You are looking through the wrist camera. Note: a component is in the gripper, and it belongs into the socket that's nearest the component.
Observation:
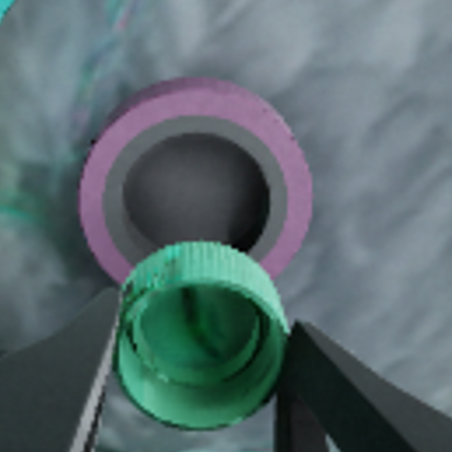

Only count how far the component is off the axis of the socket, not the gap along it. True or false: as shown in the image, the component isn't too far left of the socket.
False
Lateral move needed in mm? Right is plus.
2 mm
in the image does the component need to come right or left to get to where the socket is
right
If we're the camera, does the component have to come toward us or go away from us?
toward us
